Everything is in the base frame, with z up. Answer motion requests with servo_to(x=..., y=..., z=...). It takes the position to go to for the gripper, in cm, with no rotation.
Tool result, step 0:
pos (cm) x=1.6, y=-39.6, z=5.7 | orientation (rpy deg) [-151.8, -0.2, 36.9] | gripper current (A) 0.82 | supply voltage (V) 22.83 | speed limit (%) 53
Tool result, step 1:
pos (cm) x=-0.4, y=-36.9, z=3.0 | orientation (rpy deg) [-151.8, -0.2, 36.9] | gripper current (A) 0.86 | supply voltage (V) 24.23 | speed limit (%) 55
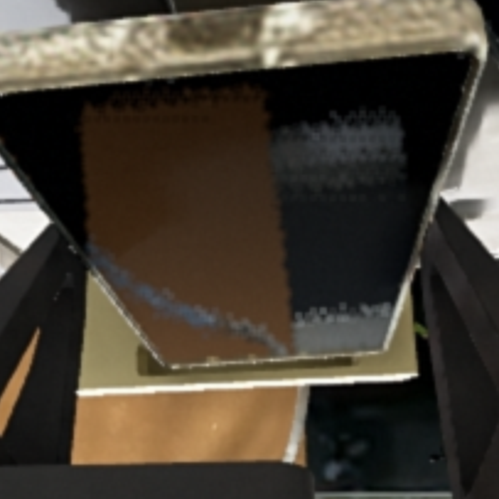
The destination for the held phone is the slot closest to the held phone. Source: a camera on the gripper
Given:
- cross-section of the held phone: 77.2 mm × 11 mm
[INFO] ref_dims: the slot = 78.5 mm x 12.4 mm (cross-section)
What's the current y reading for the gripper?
-36.9
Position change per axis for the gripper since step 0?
x=-2.0, y=2.7, z=-2.7
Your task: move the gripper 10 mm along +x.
servo_to(x=0.6, y=-36.9, z=3.0)
